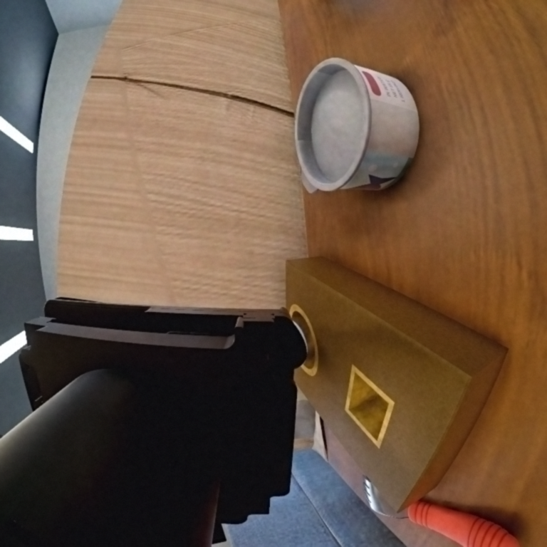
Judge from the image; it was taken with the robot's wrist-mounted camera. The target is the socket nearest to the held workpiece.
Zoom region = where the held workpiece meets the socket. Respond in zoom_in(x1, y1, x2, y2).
zoom_in(260, 290, 360, 390)
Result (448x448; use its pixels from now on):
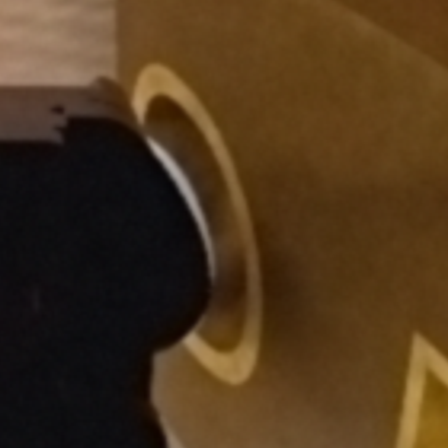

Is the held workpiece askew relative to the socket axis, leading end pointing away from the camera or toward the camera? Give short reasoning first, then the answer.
If it were straight, the held workpiece would be seen about 69° from end-on
It's seen about 49° from end-on
Its back end leans 69 - 49 = 20° toward the camera, so its leading end points away from the camera
Answer: Away
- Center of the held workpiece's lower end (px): (145, 231)
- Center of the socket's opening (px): (190, 223)
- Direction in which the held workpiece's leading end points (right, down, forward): [0.78, -0.04, 0.63]
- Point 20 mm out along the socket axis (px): (65, 252)
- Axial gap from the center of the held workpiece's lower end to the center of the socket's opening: 7.2 mm
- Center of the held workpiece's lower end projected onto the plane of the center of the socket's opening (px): (189, 221)
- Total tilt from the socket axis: 20 degrees
